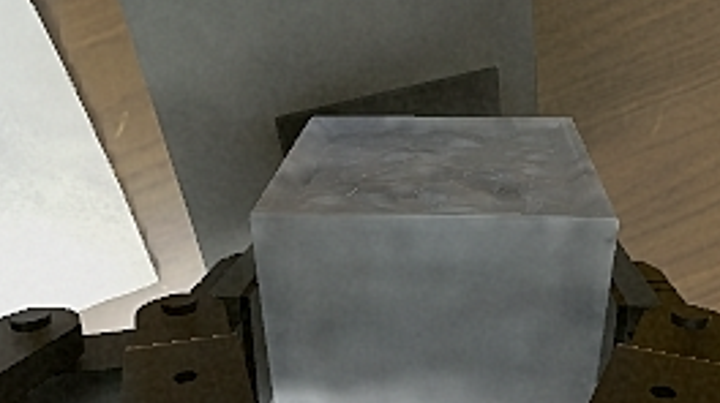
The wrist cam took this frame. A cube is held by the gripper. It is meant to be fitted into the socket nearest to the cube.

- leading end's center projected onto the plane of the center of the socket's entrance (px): (405, 191)
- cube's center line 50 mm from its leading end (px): (430, 359)
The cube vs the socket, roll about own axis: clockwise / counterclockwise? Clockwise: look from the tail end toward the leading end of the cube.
clockwise
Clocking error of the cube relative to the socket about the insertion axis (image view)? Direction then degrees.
CW 7 deg
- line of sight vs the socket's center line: 27°
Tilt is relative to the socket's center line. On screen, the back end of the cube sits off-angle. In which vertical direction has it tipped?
Down
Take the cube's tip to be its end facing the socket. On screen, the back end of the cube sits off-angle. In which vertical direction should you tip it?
Up
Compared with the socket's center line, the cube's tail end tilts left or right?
left
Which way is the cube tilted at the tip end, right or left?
Right
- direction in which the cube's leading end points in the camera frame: [0.07, -0.49, 0.87]
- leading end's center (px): (439, 228)
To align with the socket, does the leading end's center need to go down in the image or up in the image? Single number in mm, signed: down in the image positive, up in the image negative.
0.6
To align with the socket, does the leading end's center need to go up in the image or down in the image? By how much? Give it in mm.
down, 0.6 mm
